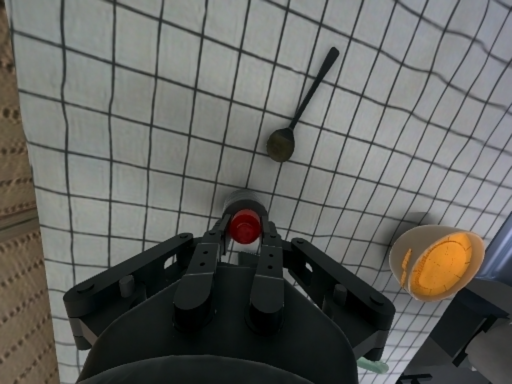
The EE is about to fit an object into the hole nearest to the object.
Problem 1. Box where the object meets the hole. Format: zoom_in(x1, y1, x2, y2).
zoom_in(200, 170, 300, 270)
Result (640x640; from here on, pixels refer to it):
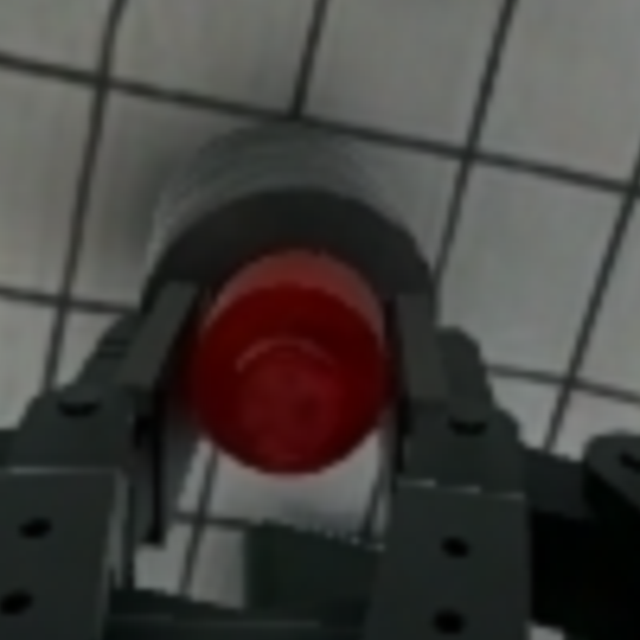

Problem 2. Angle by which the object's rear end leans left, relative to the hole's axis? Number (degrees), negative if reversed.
6

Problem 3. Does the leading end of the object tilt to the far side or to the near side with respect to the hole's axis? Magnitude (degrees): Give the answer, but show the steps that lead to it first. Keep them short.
Leading end at (297, 336)
30 mm back along its center line: (283, 405)
If it were straight, that would be at (314, 442)
The difference has a component of 39.4 px to the near side
At about 6.72 px/mm, that's 39.4 / 6.72 = 5.9 mm
Its rear end leans asin(5.9 / 30) = 11° that way, so its leading end points to the far side
Answer: 11° to the far side

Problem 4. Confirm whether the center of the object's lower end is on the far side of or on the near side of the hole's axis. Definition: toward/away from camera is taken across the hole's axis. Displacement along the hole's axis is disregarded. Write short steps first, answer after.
Leading end at (297, 336), hole at (291, 330)
Gap along the axis ≈ 7.6 mm
Pushed straight in, it lands at (293, 316)
Its miss has a component of 13.9 px to the near side
Scale that way ≈ 5.39 px/mm
Offset = 13.9 / 5.39 = 2.6 mm
Answer: Near side

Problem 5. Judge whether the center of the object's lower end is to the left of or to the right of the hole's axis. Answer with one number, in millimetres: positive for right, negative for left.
0.8

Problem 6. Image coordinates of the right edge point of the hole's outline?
(377, 315)

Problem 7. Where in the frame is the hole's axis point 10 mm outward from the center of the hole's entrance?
(295, 359)

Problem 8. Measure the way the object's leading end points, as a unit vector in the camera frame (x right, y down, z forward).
[0.00, -0.09, 1.00]

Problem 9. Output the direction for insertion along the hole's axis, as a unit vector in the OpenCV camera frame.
[-0.14, -0.27, 0.95]
